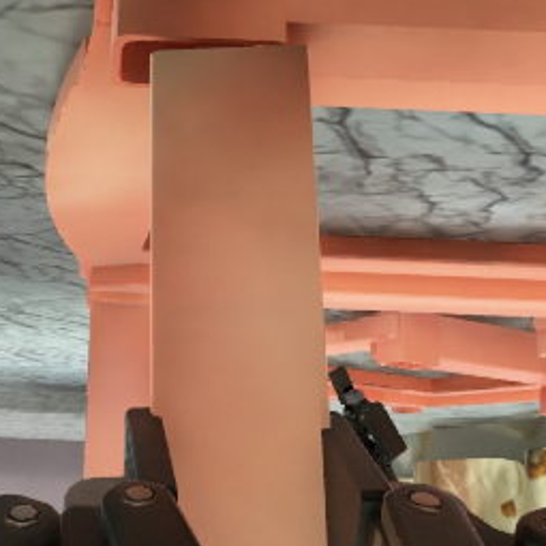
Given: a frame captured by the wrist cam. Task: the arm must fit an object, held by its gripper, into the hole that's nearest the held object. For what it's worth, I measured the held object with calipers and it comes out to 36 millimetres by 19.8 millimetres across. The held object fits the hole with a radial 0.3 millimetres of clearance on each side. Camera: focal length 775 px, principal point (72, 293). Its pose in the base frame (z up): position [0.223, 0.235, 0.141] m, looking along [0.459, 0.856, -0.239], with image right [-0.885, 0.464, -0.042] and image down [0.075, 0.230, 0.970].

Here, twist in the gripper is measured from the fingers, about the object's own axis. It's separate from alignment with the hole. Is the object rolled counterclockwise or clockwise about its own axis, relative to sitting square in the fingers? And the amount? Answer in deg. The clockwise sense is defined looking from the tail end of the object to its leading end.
counterclockwise, 6 degrees

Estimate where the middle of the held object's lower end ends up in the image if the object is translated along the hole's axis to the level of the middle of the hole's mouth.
(225, 62)

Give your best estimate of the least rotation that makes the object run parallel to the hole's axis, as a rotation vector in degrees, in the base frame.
[-1, 1, 0]

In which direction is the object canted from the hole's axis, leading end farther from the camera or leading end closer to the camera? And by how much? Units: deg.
farther, 1 degree

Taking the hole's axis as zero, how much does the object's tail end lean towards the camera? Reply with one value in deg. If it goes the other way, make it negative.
+1

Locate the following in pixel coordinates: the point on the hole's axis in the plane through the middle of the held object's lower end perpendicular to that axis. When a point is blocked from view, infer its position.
(194, 73)

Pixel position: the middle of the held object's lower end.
(225, 70)

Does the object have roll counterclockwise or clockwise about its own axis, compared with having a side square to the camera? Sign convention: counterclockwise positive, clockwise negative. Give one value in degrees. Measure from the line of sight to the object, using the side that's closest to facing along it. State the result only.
-5

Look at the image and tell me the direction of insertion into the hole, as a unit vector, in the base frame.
[0.00, 0.00, -1.00]

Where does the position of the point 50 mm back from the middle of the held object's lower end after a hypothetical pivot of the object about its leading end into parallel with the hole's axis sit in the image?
(226, 269)

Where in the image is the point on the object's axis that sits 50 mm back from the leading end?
(231, 267)

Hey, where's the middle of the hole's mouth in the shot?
(194, 65)

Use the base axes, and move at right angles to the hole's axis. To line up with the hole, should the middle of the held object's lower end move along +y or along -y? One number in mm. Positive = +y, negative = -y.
-1.8

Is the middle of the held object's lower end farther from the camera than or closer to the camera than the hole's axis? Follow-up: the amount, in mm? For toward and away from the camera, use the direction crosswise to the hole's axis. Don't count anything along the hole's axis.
closer, 0.6 mm

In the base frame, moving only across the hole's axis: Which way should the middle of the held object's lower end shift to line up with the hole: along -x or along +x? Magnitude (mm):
+x, 7.4 mm

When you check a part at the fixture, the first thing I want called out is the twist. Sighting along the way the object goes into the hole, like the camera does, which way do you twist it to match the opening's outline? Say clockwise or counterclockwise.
clockwise

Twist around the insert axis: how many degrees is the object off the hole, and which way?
7°, counterclockwise

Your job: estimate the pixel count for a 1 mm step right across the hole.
4.1

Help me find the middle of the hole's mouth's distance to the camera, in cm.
20.1 cm

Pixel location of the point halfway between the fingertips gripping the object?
(228, 448)

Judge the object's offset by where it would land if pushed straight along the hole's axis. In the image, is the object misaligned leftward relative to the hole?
No

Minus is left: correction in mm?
-7.6 mm
